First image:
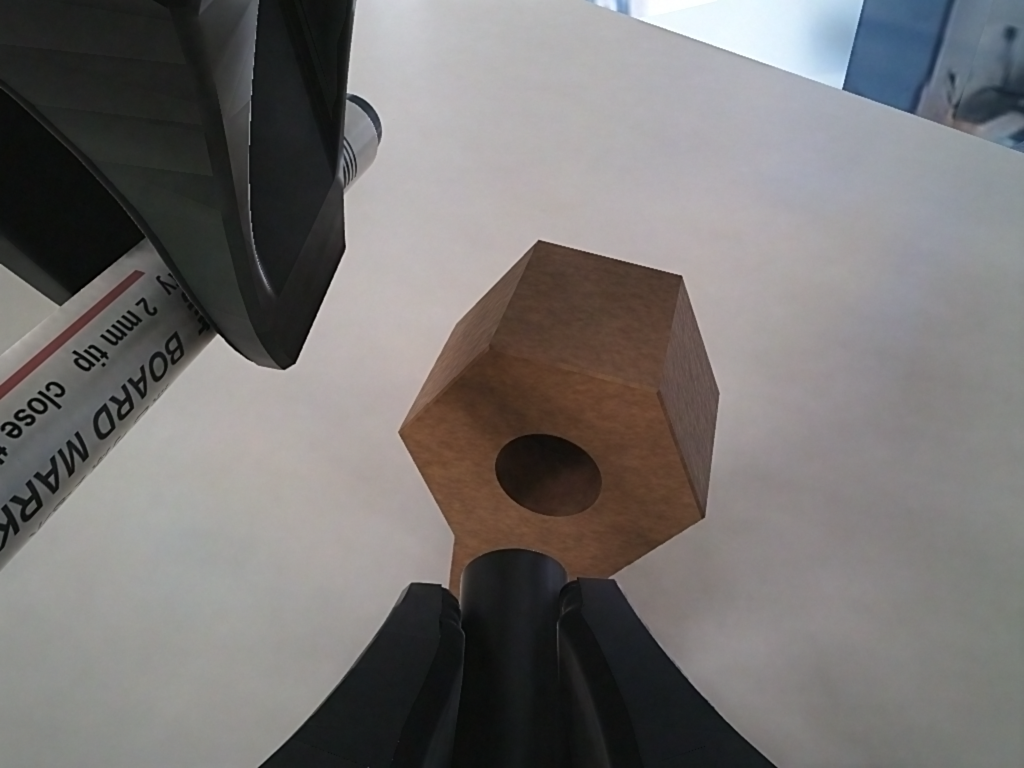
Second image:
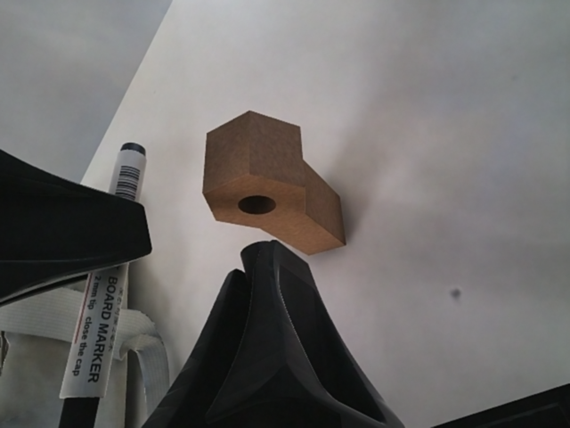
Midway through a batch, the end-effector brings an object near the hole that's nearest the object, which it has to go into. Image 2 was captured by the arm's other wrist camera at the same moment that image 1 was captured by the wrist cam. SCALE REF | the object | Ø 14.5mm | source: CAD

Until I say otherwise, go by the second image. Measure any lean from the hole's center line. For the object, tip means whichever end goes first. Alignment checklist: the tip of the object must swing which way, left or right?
right
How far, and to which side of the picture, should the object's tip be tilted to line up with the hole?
15° to the right
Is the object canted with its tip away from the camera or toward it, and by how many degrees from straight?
Tip away from the camera, 4°
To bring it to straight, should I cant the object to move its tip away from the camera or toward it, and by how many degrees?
Tip toward the camera, 4°
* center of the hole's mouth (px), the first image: (547,476)
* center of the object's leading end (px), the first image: (514,578)
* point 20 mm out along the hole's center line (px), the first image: (516,574)
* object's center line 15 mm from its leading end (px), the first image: (513,682)
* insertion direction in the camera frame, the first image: [0.24, -0.59, 0.77]
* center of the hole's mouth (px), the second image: (257,205)
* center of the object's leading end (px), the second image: (257,249)
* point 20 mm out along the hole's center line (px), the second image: (257,247)
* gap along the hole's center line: 20.9 mm
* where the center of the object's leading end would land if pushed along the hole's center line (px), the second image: (256,205)
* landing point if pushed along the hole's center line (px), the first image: (547,476)
